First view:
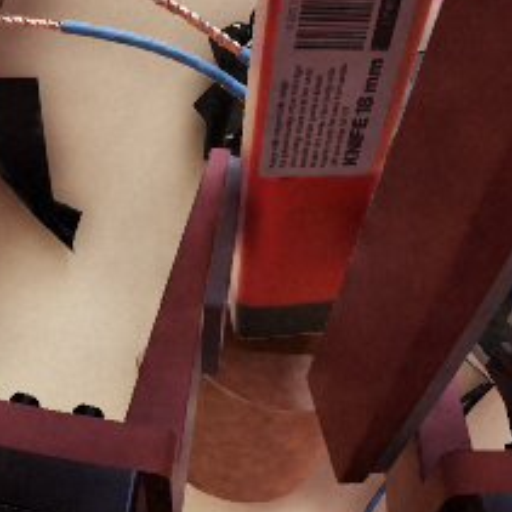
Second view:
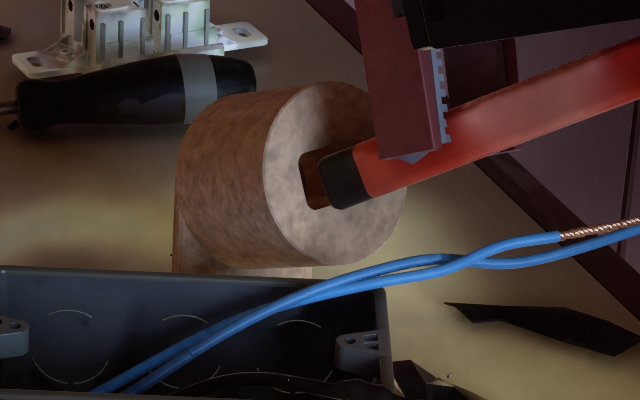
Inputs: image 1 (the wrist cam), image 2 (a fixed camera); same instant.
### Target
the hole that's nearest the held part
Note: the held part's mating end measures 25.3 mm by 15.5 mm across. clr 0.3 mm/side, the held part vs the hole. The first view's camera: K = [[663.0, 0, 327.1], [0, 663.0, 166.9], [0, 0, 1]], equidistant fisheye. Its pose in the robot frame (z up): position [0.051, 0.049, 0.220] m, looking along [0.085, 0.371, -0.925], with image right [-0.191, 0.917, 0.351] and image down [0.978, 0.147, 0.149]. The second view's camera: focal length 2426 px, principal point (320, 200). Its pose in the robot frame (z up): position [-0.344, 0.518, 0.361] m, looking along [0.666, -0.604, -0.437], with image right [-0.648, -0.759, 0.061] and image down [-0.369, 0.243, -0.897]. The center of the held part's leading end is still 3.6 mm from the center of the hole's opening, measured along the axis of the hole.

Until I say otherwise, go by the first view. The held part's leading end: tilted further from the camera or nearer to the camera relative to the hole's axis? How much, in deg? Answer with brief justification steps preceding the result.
If it were straight, the held part would be seen about 49° from end-on
It's seen about 34° from end-on
Its tail end leans 49 - 34 = 15° nearer to the camera, so its leading end points further from the camera
=> 15° further
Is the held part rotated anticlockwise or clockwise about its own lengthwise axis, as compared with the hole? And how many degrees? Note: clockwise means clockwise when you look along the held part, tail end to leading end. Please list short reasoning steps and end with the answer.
Across its leading end, its midline runs from (232, 318) to (327, 310)
Matched to the hole, that would run from (231, 317) to (327, 311)
So it's rolled about 2° anticlockwise
=> 2° anticlockwise
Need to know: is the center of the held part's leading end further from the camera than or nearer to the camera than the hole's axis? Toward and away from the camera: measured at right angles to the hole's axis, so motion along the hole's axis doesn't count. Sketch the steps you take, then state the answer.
The first view: leading end at (280, 314), hole at (277, 329)
The second view: leading end at (347, 178), hole at (337, 172)
Let g be the gap along the axis, d the offset away from the first view's camera, and s the offset to the right in the first view
s ≈ -0.8 mm
In the first view it looks 3.7 mm out along the axis: 0.73 g + 0.68 d = 3.7
In the second view it looks 1.8 mm across the axis (down is positive): 0.96 d - 0.29 s = 1.8
Solving: g = 3.5 mm, d = 1.6 mm
=> further
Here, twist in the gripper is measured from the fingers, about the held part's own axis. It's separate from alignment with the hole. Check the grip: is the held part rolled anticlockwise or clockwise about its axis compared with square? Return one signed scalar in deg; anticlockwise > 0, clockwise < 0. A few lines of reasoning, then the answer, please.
Across its leading end, its midline runs from (232, 318) to (327, 310)
Square in the fingers, that would run from (231, 309) to (328, 319)
So it's rolled about 13° anticlockwise
=> 13
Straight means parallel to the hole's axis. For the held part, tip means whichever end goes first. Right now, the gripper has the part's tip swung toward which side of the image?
Right
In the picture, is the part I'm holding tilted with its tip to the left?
No
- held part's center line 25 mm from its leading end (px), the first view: (292, 251)
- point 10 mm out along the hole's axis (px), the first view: (289, 301)
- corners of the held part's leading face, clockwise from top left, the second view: (311, 163), (363, 144), (382, 192), (330, 212)
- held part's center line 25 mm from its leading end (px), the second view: (413, 152)
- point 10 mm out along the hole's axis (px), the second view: (360, 170)
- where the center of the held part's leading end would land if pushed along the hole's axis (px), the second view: (339, 179)
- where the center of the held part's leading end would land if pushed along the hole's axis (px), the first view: (276, 324)
